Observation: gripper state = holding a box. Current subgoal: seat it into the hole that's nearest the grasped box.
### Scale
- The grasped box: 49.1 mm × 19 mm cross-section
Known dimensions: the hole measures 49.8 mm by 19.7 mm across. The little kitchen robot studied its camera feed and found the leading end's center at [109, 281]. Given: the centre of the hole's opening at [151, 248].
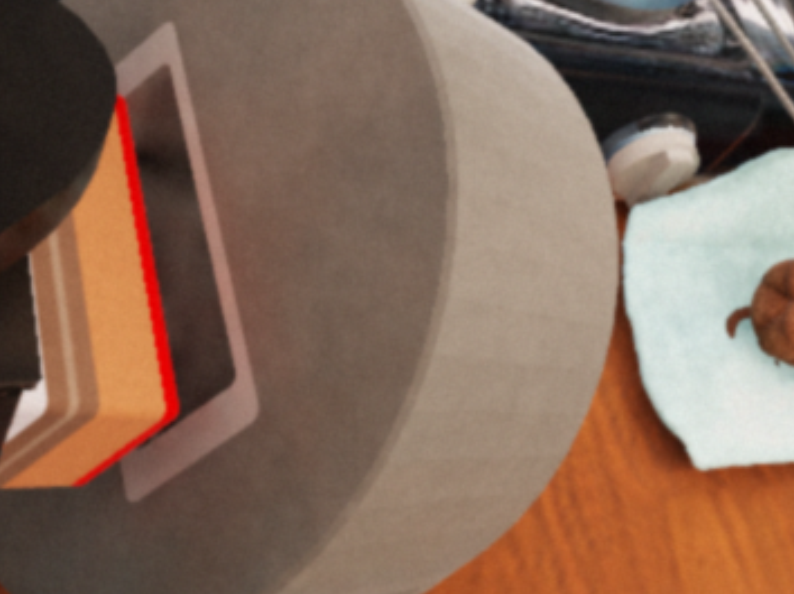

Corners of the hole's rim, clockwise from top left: [76, 131], [168, 61], [239, 389], [132, 453]
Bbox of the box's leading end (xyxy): [42, 96, 188, 487]
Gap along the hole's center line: 3 mm
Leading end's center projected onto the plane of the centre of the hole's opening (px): [129, 284]
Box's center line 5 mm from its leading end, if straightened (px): [70, 276]

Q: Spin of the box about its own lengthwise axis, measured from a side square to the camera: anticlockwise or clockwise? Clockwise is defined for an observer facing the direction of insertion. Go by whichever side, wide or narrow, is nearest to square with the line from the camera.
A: Anticlockwise

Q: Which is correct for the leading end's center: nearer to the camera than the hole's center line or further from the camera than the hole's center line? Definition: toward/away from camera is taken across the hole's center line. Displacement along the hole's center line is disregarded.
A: Further

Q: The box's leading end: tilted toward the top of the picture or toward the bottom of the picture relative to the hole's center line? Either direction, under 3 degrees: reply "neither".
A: neither

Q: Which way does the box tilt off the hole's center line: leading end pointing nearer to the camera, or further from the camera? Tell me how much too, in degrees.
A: 1 degree nearer
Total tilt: 2 degrees
